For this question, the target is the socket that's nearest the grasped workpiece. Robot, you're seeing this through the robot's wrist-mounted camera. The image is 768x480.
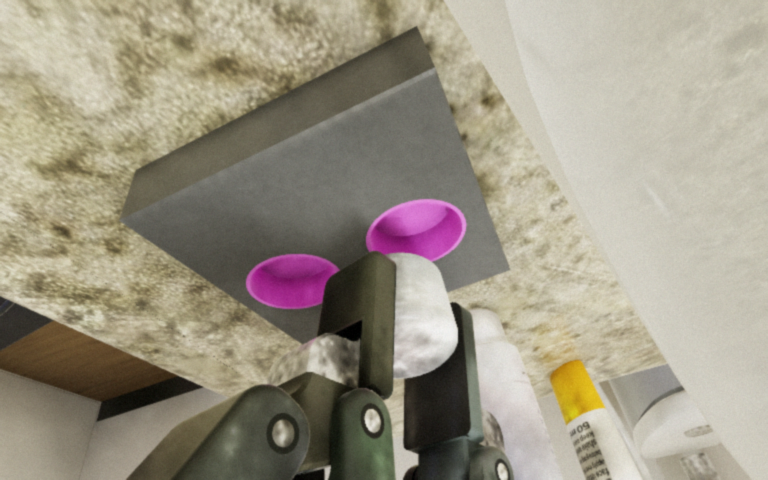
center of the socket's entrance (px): (416, 235)
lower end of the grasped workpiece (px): (395, 289)
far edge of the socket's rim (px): (421, 262)
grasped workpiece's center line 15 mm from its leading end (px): (402, 329)
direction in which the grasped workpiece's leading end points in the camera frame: [-0.11, -0.63, 0.77]
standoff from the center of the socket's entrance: 20.0 mm
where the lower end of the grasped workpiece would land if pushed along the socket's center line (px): (385, 238)
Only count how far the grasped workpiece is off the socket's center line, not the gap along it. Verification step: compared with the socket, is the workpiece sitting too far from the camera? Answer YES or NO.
NO
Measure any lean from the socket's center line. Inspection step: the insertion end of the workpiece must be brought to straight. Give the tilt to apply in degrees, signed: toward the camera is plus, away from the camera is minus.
11°
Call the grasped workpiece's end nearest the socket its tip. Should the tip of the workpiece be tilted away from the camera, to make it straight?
No
